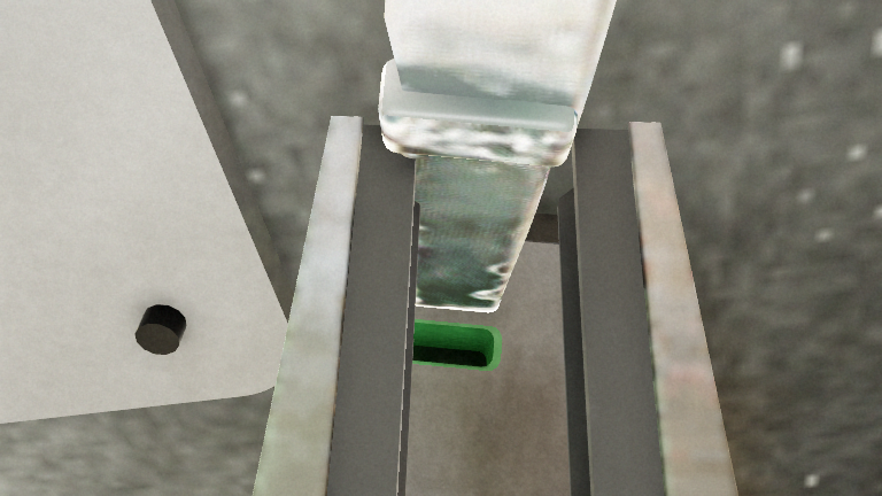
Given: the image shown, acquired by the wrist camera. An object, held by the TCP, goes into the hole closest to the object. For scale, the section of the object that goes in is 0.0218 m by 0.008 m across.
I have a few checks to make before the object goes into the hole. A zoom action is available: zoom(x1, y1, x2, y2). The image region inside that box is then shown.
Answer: zoom(320, 160, 550, 390)
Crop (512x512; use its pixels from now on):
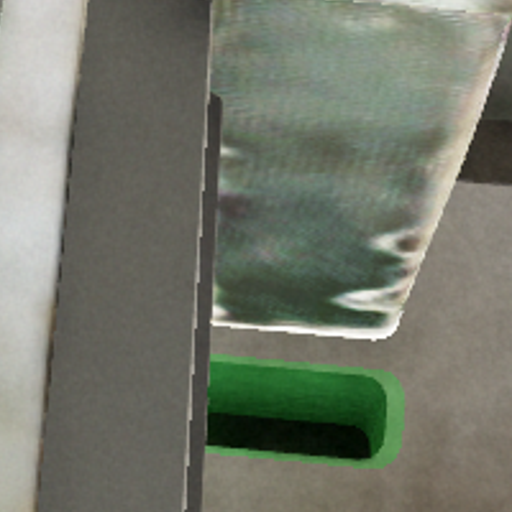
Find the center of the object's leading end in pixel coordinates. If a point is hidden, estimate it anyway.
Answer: [297, 301]
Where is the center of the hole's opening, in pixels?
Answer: [284, 410]
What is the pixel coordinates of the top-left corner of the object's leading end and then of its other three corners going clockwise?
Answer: [201, 258], [398, 275], [393, 344], [194, 326]
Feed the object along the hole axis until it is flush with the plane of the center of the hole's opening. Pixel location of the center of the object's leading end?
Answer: [292, 352]
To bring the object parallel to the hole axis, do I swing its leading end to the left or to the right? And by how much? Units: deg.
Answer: Right, 0.6°
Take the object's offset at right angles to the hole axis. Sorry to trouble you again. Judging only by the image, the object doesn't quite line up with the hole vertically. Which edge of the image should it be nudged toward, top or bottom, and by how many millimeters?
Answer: Bottom, 6.9 mm
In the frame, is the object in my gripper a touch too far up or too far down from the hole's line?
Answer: up
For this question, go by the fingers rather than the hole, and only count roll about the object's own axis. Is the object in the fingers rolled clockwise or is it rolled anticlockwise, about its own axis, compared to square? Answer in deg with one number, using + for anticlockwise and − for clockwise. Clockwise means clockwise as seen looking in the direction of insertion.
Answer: -3.2
